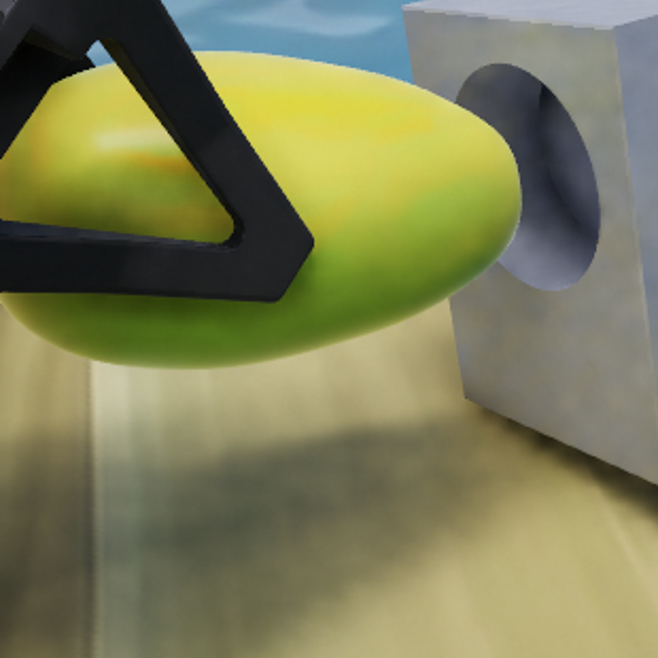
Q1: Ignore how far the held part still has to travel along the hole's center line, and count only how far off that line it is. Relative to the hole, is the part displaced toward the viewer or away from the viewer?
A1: Toward the viewer
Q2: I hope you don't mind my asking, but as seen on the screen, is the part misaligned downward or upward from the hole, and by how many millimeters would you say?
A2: Downward, 1.4 mm
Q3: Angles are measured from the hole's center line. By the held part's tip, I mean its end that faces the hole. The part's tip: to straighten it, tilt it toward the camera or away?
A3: Away, by 2°.
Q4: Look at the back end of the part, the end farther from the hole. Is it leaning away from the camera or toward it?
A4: Away
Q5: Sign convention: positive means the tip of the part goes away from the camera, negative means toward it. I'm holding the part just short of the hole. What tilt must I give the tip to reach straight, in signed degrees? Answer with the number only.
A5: 2
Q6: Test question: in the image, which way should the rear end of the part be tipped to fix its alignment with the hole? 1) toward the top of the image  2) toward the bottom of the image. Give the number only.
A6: 2
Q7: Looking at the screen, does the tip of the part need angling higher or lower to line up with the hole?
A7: Higher
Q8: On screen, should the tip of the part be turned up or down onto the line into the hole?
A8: up
